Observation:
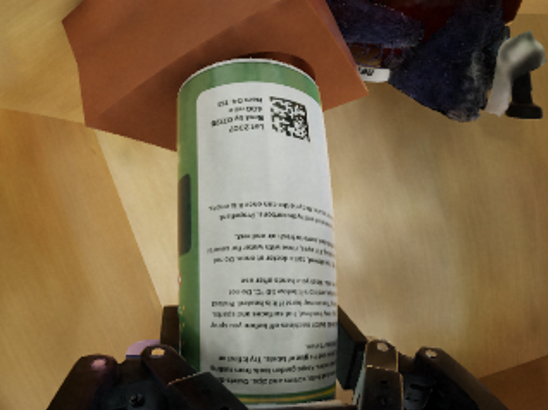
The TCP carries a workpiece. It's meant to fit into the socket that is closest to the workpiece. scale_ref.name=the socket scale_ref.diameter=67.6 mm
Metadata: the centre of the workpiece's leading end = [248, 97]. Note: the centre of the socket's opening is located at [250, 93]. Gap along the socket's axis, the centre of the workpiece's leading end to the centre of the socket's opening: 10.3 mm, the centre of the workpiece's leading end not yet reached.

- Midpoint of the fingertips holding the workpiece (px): [250, 319]
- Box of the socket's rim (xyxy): [184, 51, 315, 125]
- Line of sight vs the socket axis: 59 degrees
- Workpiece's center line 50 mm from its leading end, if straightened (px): [277, 194]
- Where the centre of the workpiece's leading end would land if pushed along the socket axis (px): [242, 79]
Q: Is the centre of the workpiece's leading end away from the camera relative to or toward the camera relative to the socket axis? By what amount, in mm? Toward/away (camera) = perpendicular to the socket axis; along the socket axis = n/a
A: Toward, 14.0 mm
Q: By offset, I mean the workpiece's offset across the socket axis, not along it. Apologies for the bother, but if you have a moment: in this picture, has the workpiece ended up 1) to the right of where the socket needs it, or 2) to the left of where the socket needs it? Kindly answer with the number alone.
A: 2
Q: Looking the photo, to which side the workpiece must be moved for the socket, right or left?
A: Right
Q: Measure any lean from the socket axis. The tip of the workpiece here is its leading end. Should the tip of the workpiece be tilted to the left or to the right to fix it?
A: The tip should be tilted to the left.
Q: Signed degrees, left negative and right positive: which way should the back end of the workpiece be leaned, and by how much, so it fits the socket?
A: +11°
